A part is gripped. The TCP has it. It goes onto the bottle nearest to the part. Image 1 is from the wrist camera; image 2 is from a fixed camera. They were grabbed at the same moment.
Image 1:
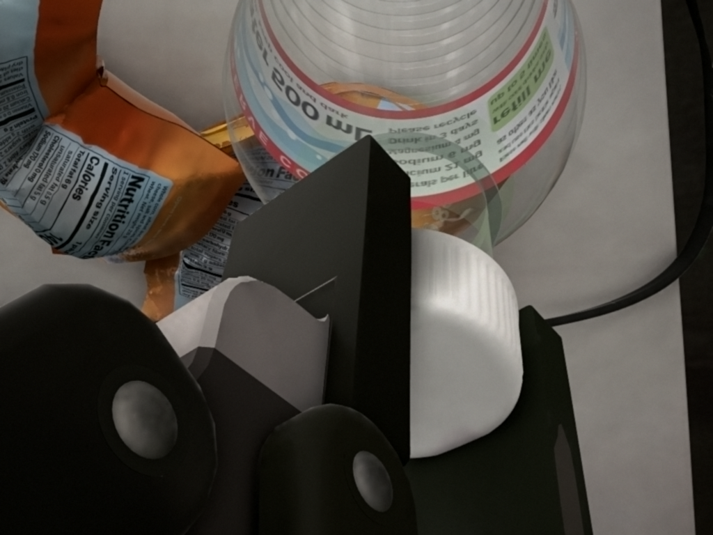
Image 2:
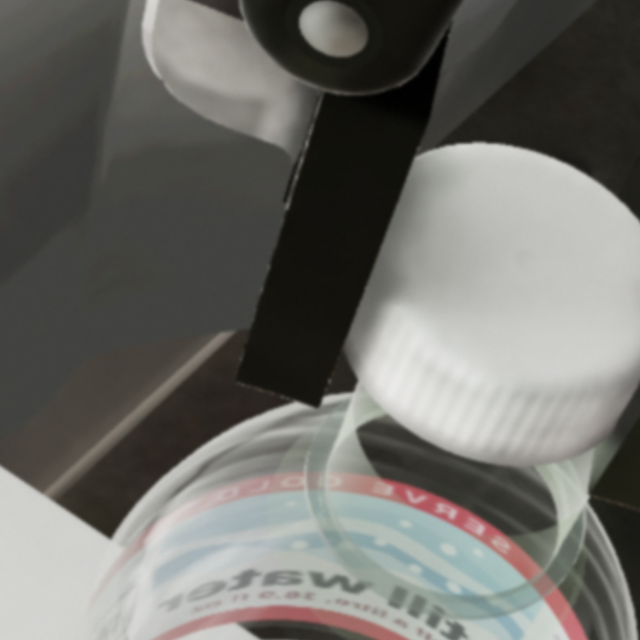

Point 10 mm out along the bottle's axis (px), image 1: (402,269)
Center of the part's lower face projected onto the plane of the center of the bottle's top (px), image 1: (400,207)
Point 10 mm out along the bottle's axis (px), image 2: (479,433)
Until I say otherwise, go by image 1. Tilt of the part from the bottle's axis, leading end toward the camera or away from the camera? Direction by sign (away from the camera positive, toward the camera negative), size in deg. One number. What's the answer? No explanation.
-1
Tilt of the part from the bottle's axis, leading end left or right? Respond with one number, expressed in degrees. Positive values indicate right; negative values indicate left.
+1
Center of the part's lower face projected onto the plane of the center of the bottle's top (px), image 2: (432,471)
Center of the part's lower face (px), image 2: (492,336)
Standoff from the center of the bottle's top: 21.9 mm
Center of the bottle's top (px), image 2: (452,490)
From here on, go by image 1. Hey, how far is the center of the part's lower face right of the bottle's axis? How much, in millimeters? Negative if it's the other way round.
-0.2
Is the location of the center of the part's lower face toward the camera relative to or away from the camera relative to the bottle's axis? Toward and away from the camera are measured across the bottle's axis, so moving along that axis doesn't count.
Toward
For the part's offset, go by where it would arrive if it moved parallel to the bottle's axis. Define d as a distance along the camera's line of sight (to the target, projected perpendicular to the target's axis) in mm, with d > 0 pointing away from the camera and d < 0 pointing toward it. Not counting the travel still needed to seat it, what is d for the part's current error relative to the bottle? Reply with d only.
-2.7
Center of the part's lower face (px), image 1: (401,316)
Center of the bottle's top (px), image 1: (402,222)
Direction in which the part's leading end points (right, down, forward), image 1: [0.05, -0.66, 0.75]
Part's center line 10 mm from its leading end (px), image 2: (524,267)
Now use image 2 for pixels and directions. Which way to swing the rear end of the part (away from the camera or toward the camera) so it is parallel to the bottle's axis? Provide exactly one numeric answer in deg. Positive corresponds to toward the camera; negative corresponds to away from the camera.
-2
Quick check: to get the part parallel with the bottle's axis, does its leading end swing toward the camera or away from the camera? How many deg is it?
Toward, 2 degrees
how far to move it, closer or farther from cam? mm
closer, 1.1 mm
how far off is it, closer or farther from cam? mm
farther, 1.1 mm
